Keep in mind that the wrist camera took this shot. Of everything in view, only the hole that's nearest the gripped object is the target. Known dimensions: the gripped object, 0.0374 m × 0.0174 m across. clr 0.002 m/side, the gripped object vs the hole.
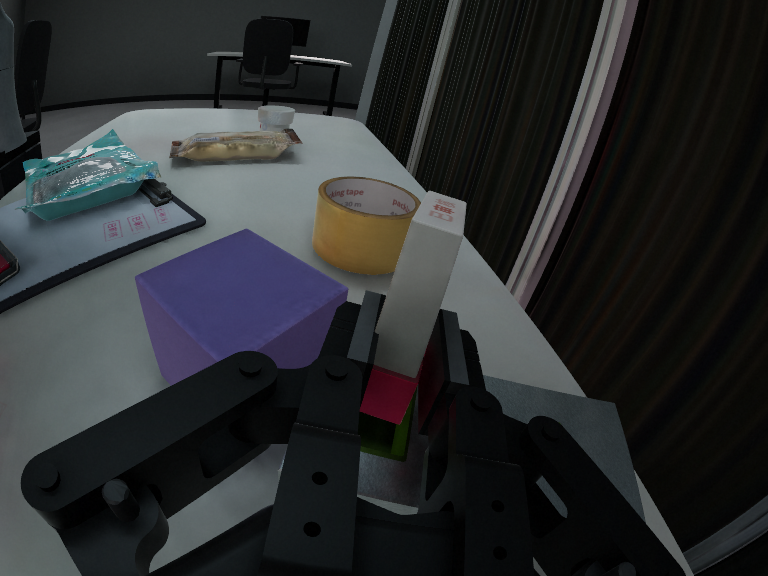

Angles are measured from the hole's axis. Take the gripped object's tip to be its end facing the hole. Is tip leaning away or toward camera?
toward
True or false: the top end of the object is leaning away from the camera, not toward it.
True
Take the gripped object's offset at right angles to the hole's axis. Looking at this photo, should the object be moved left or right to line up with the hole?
It should be moved right.
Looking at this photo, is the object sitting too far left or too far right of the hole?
It's sitting too far left.
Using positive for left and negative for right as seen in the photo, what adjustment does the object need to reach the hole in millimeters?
-1.8 mm
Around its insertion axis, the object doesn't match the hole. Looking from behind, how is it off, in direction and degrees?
Clockwise by 4.9°
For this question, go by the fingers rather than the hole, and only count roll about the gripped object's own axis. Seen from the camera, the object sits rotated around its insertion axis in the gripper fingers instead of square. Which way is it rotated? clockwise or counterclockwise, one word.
clockwise
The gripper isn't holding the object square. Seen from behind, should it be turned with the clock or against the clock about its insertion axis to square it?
It should be turned against the clock.
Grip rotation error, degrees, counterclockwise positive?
-8.7°
